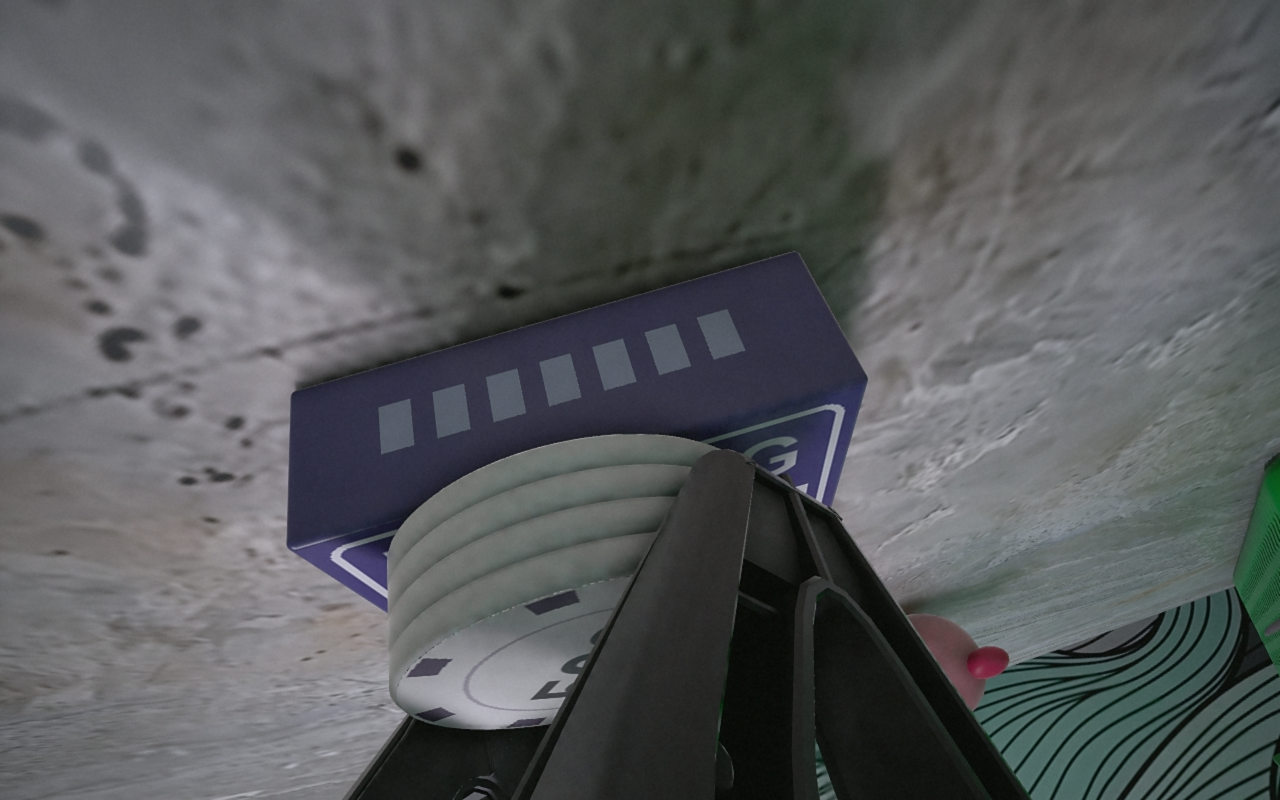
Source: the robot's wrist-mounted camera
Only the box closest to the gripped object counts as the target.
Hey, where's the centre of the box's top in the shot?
(637, 597)
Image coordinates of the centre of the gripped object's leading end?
(581, 540)
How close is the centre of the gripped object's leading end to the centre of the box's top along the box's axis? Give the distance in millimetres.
3.1 mm
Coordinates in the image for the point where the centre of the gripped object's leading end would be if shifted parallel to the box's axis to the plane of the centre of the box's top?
(575, 515)
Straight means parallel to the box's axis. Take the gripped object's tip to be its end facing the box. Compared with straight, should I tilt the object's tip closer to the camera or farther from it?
Closer to the camera.
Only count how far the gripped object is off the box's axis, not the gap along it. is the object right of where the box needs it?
no
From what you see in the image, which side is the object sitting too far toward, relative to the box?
The left
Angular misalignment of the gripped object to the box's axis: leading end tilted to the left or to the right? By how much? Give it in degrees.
1° right
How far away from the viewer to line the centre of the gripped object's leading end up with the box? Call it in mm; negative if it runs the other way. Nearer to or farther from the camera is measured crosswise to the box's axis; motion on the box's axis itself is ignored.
33.6
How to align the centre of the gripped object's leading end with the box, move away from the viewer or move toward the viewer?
away
